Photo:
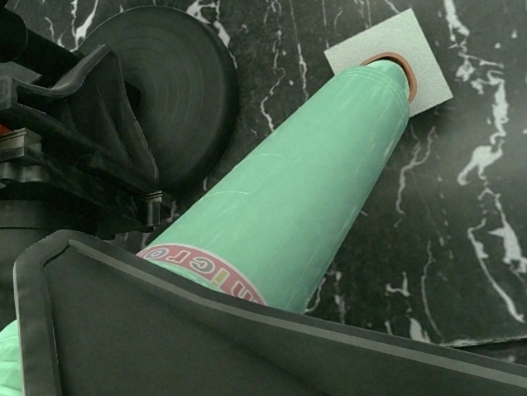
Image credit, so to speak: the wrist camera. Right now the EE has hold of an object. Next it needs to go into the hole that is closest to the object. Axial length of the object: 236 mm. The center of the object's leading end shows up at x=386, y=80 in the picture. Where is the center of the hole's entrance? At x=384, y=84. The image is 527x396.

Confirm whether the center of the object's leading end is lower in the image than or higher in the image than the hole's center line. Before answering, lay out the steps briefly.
Leading end at x=386, y=80, hole at x=384, y=84
Gap along the axis ≈ 13.6 mm
Pushed straight in, it lands at x=385, y=79
Its miss has a component of 4.6 px toward the top of the picture
Scale that way ≈ 2.37 px/mm
Offset = 4.6 / 2.37 = 1.9 mm
Answer: Higher
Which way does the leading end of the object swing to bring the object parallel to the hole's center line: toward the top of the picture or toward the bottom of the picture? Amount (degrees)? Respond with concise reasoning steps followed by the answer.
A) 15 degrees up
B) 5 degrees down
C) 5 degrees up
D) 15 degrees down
Leading end at x=386, y=80
50 mm back along its center line: x=354, y=121
If it were straight, that would be at x=393, y=84
The difference has a component of 38.3 px toward the bottom of the picture
At about 2.98 px/mm, that's 38.3 / 2.98 = 12.9 mm
Its tail end leans asin(12.9 / 50) = 15° that way, so its leading end points toward the top of the picture
Answer: D
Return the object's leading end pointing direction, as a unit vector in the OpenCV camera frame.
[0.44, -0.38, 0.81]
